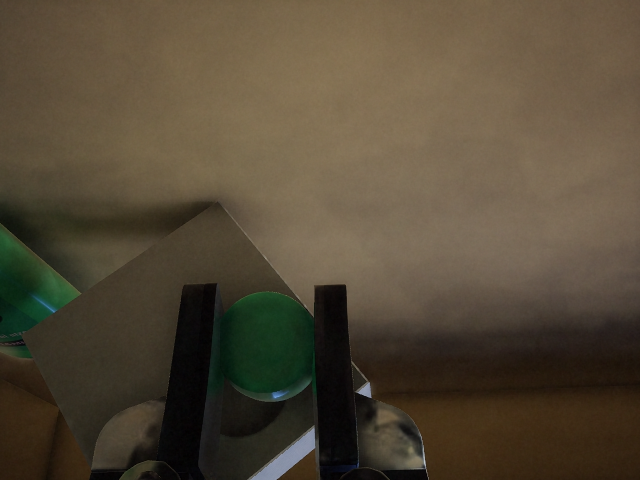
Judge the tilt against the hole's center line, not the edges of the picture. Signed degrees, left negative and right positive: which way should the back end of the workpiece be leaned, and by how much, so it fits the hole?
-4.5°
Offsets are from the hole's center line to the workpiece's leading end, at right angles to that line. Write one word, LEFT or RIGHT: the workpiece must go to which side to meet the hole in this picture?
LEFT
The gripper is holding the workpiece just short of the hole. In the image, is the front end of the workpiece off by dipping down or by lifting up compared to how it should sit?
up
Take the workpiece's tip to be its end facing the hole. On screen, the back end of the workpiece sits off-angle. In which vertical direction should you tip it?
Up
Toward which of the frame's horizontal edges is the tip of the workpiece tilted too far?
Toward the top edge
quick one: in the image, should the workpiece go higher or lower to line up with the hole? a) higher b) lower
b
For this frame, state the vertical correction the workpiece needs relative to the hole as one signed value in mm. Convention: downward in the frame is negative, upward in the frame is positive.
-5.3 mm
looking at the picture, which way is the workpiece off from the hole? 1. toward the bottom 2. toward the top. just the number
2
